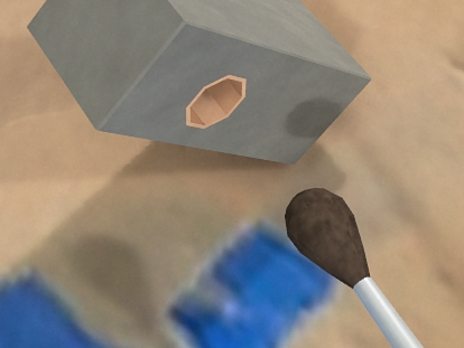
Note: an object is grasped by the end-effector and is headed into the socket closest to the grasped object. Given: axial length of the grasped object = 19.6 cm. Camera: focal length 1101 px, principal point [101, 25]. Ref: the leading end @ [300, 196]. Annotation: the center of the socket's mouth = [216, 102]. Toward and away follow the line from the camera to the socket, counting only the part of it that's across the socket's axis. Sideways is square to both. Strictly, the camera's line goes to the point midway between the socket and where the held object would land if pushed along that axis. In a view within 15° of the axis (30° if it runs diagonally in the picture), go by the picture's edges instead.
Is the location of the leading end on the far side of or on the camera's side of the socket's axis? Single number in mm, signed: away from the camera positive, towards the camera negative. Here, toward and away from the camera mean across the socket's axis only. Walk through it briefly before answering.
Leading end at [300, 196], socket at [216, 102]
Gap along the axis ≈ 29.9 mm
Pushed straight in, it lands at [216, 89]
Its miss has a component of 9.9 px towards the camera
Scale that way ≈ 2.46 px/mm
Offset = 9.9 / 2.46 = 4.0 mm
Answer: -4.0
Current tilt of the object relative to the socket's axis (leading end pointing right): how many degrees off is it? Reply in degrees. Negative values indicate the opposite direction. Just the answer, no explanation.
+3
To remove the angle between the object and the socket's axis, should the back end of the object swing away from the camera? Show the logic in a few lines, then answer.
Leading end at [300, 196]
30 mm back along its center line: [395, 330]
If it were straight, that would be at [400, 322]
The difference has a component of 4.1 px away from the camera
At about 1.72 px/mm, that's 4.1 / 1.72 = 2.4 mm
Its back end leans asin(2.4 / 30) = 5° that way, so its leading end points towards the camera
Answer: No
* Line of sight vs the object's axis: 70°
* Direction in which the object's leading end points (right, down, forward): [-0.46, -0.71, 0.54]
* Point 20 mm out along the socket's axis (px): [269, 171]
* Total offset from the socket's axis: 4.3 mm
